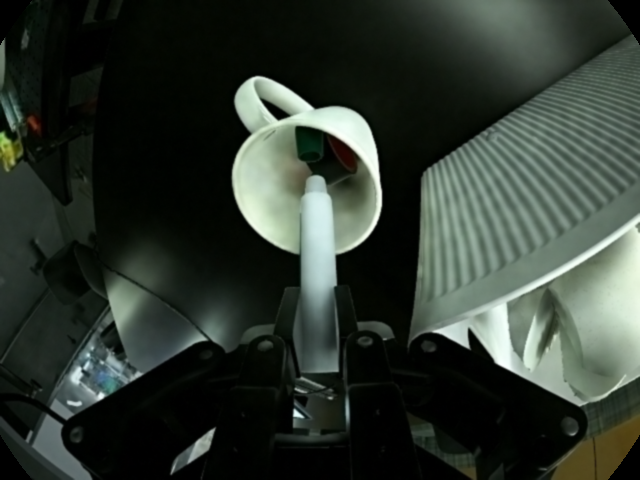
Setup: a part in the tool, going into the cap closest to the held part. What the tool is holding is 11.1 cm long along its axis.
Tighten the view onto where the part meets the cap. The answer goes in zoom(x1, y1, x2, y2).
zoom(240, 140, 380, 280)
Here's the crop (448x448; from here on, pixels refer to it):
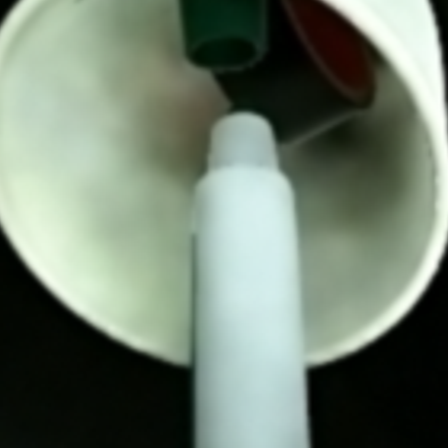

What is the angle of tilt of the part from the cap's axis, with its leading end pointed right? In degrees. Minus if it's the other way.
1

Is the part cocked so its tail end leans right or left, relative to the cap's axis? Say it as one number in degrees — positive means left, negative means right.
1

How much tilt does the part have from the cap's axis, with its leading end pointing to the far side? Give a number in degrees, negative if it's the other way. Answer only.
17

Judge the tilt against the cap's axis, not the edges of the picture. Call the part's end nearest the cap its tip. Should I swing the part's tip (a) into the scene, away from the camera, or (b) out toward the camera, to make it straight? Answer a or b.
b

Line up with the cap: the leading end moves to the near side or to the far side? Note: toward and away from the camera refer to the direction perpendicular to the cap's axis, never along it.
Far side

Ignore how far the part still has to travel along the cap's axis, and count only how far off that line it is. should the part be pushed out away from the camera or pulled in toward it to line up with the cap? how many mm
pushed out away from the camera, 3.5 mm
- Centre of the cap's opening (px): [225, 53]
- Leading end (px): [241, 102]
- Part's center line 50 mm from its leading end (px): [247, 341]
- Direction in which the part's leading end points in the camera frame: [-0.03, -0.90, 0.44]
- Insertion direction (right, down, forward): [-0.04, -0.99, 0.16]

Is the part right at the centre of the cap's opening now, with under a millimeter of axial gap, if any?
No
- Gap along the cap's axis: 12.6 mm
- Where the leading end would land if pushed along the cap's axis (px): [239, 44]
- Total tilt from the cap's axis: 17°
